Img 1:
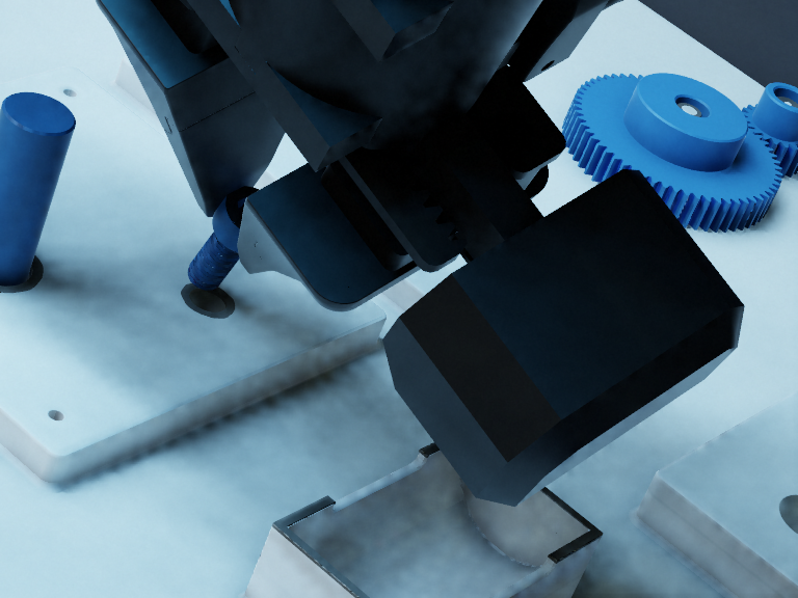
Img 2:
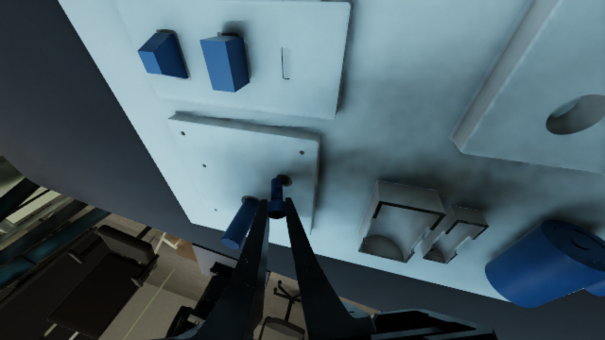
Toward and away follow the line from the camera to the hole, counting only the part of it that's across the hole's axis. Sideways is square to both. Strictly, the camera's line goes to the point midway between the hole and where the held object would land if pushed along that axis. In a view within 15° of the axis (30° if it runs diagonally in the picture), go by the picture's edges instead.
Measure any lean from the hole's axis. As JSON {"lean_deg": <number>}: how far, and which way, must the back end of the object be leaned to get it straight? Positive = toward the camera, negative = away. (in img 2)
{"lean_deg": 2.7}
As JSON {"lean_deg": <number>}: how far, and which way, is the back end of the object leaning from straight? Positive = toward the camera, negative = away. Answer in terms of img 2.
{"lean_deg": -2.7}
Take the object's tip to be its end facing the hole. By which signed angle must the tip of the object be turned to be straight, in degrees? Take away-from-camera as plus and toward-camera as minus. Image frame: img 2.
+2.7°
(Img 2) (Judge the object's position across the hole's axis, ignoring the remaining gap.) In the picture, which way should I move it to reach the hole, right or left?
right
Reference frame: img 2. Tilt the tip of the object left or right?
Right
